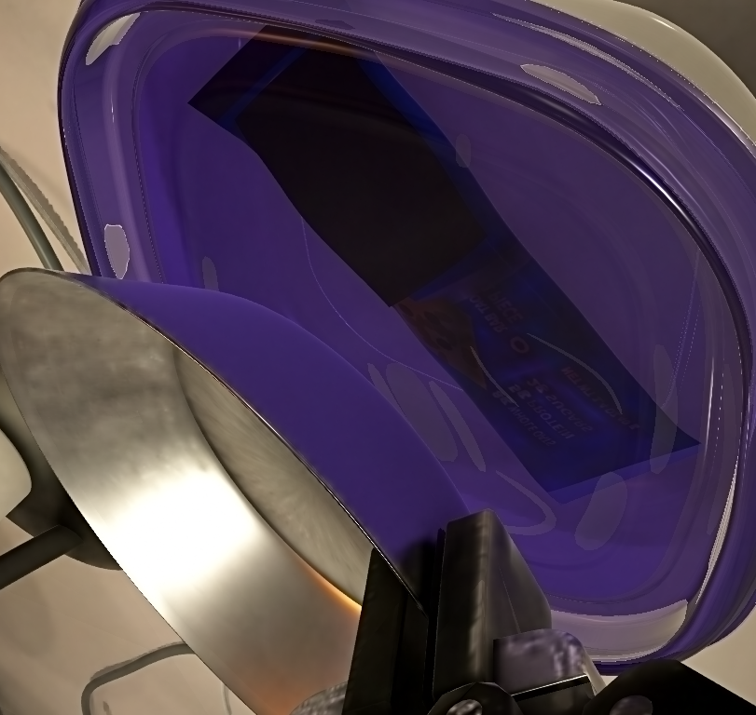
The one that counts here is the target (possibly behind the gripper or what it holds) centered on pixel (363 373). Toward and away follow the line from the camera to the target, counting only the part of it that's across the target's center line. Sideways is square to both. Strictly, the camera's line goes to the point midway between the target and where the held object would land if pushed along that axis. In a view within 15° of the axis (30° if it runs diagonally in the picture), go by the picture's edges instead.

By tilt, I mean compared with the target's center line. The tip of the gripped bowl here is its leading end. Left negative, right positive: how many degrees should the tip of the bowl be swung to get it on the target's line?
-6°
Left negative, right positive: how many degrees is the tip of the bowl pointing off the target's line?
6°
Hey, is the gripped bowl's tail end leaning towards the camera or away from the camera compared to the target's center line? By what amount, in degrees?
away, 7°
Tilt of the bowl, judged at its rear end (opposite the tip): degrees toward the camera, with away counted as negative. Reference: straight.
-7°
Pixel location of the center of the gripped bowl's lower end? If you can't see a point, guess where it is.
(322, 472)
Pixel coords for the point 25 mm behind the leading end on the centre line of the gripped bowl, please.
(231, 554)
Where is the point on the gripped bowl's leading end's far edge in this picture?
(273, 527)
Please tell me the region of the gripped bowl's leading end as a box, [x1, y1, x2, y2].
[170, 286, 503, 643]
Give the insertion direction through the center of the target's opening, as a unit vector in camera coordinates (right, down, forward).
[0.59, -0.61, 0.54]
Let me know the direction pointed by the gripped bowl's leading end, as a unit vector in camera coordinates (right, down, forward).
[0.70, -0.58, 0.42]
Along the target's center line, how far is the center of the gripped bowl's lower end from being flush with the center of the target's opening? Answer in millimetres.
26 mm
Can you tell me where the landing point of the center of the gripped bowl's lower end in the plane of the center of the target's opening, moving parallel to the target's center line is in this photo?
(392, 391)
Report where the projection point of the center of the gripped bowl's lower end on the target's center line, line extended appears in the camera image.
(291, 453)
